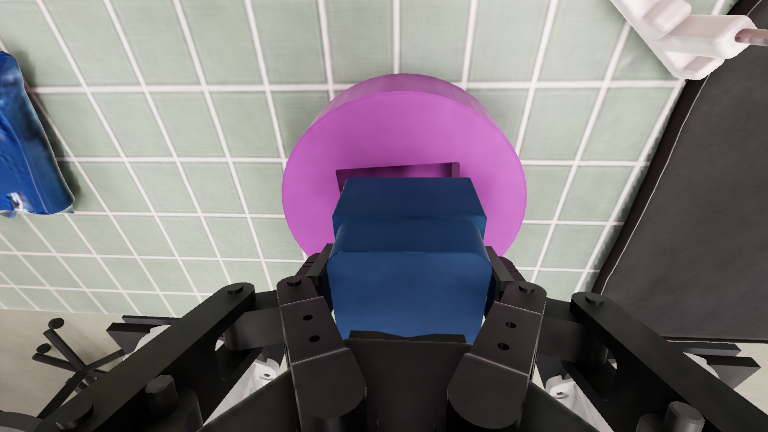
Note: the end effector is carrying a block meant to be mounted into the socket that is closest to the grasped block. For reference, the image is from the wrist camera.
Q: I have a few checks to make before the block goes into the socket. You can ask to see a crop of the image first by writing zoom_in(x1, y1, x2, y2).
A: zoom_in(270, 120, 520, 370)
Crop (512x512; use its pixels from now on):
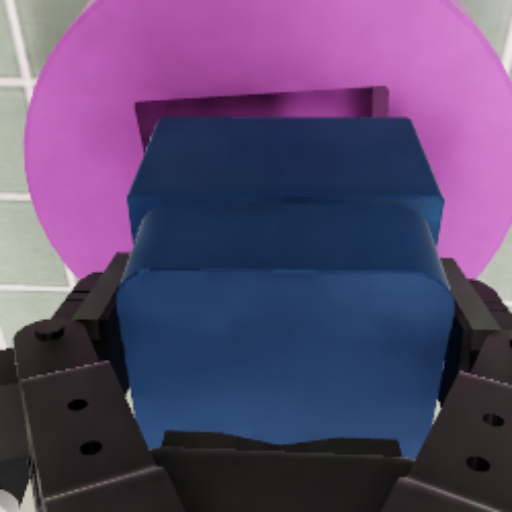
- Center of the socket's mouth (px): (267, 198)
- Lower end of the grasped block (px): (281, 222)
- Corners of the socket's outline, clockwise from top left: (133, 101), (389, 85), (381, 280), (172, 286)
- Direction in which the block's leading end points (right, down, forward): [0.07, -0.52, 0.85]
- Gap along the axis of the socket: 12 mm
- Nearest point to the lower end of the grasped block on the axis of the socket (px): (266, 224)
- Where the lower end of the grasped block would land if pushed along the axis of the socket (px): (282, 196)
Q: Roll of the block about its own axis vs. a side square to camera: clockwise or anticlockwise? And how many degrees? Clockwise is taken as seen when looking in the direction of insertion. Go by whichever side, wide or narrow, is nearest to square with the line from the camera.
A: 0°
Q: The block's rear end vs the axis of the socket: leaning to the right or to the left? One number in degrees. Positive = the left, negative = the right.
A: 0
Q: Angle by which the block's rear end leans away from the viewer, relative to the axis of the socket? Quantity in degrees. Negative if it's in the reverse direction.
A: -4
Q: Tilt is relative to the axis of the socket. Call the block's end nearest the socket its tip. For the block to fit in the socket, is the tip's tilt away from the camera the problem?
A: Yes
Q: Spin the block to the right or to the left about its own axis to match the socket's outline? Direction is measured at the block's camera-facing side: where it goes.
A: Left
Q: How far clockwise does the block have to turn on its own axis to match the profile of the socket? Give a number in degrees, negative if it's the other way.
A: -4
